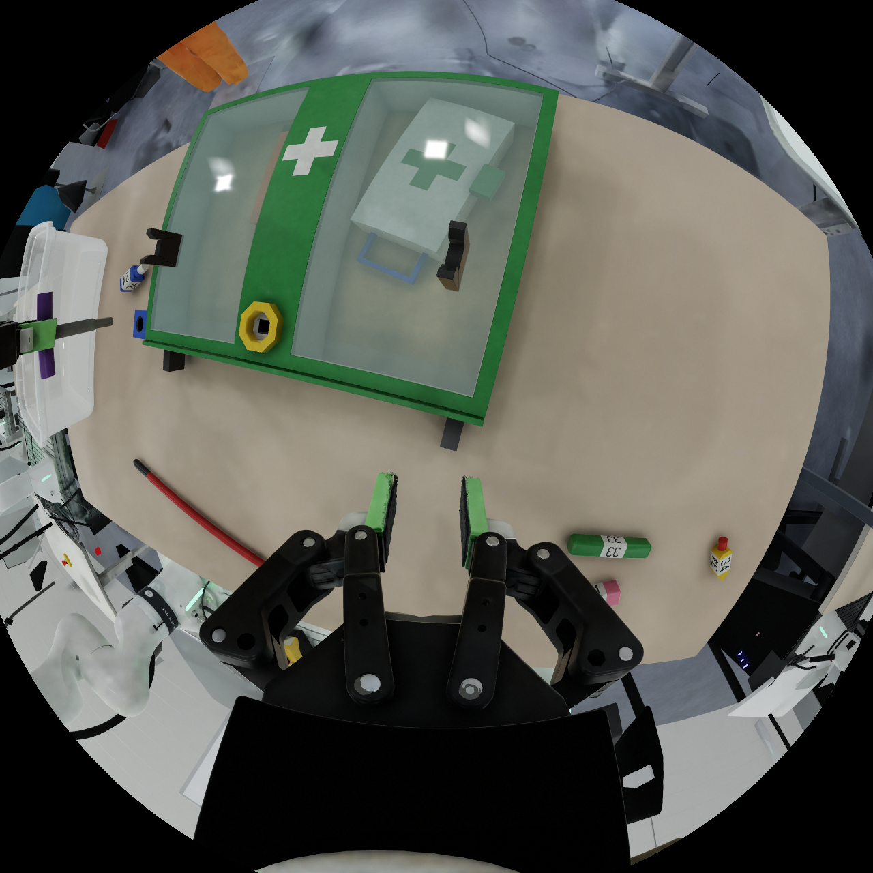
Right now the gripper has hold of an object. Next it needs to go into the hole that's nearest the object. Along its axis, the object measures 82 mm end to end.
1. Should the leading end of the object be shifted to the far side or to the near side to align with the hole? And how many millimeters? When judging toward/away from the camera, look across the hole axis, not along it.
Hard to tell from this view: probably between 7 mm to the near side and 2 mm to the far side. I'd look again from closer, or from another side.
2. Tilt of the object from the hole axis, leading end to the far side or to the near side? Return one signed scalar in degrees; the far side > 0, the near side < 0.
-1
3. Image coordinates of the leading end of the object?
(112, 320)
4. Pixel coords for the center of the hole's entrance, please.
(139, 324)
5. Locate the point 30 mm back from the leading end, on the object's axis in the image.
(86, 325)
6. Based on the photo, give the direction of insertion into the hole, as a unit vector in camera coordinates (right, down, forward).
[0.14, -0.28, 0.95]
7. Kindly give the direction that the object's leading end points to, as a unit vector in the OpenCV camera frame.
[0.16, -0.35, 0.92]
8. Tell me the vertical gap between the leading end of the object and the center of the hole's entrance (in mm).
35 mm
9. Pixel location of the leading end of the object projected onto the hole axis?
(111, 326)
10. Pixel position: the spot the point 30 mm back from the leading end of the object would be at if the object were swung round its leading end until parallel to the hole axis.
(86, 323)
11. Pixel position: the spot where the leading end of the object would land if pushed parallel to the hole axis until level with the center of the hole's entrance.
(140, 319)
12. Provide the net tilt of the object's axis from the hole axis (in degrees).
4°
